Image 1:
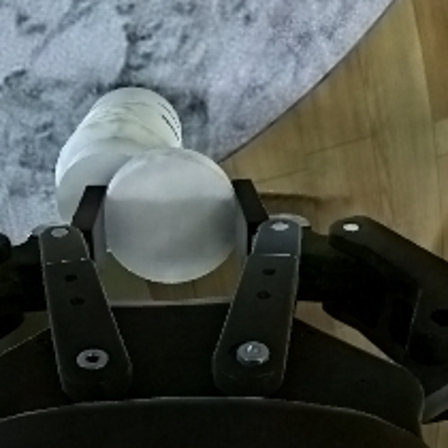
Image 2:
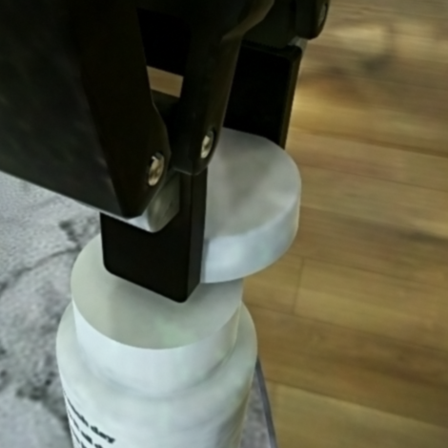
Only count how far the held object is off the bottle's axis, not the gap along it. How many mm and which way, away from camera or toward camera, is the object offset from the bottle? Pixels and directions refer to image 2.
18.4 mm away from the camera.

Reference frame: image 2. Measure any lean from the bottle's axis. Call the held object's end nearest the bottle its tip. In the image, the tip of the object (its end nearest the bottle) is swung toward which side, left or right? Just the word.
right

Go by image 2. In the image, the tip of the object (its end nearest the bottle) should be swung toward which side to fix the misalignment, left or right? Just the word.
left

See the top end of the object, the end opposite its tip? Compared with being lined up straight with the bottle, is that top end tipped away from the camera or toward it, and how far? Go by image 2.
Away from the camera, 2 degrees.

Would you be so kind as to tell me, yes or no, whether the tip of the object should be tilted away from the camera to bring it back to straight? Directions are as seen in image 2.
Yes

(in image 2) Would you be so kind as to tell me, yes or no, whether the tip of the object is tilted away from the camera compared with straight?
No

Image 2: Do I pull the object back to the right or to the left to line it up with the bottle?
left

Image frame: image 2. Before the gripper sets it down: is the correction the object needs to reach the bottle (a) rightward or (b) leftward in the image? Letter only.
b
